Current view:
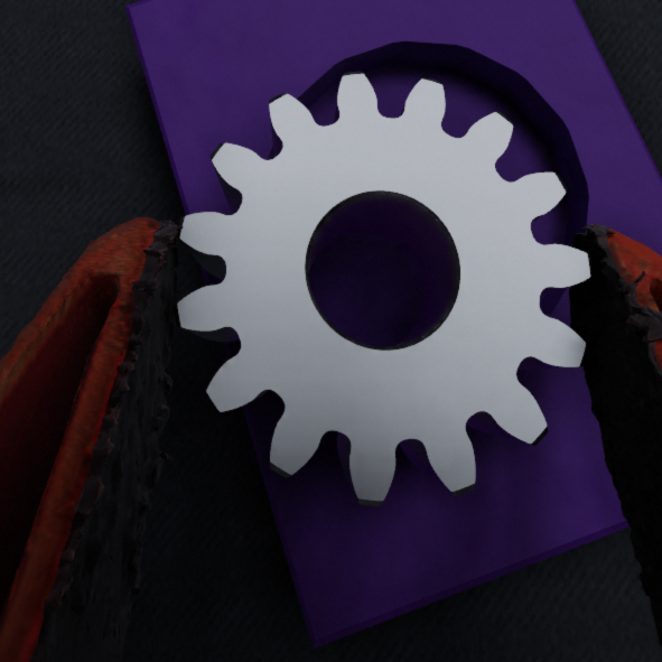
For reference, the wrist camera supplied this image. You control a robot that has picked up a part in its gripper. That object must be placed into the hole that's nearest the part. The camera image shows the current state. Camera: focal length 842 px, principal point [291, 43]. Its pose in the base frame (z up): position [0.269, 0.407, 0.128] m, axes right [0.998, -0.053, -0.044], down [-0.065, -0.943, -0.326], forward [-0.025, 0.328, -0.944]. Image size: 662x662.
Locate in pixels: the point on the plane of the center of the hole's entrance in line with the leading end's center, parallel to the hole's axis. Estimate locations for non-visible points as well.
[361, 294]

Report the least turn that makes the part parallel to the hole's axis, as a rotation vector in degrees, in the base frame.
[3, -2, 0]

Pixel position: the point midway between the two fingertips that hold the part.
[372, 269]

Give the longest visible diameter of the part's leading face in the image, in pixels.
343 px

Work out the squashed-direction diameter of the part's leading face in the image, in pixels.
325 px

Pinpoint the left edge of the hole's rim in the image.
[263, 194]

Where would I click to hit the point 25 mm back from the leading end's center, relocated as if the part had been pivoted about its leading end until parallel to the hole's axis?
[372, 280]

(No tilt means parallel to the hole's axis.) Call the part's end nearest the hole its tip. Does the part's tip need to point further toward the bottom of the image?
No

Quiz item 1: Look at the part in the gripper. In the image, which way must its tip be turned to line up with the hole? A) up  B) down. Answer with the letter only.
A

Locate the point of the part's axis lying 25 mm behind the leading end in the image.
[382, 268]

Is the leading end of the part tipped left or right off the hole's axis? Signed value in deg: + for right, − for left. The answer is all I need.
-2

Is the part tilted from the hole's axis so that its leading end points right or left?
Left

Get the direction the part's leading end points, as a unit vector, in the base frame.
[-0.04, -0.05, -1.00]

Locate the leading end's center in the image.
[363, 292]

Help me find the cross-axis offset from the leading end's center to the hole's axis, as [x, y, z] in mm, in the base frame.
[10.0, 13.3, 0.0]

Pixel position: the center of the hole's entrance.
[424, 193]

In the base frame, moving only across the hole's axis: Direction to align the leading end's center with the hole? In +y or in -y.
+y

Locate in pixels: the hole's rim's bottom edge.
[433, 366]

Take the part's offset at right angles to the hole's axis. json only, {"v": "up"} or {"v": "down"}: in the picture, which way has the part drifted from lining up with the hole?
{"v": "down"}

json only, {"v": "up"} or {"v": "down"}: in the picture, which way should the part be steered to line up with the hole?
{"v": "up"}

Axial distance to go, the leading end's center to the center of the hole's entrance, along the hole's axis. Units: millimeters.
Unclear from nearly end-on: roughly 1 to 15 mm. A look from the side would settle it.

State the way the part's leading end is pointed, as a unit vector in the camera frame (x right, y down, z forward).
[0.01, 0.37, 0.93]

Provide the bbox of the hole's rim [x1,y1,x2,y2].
[265, 42, 587, 364]

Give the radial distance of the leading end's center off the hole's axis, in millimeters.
16.7 mm
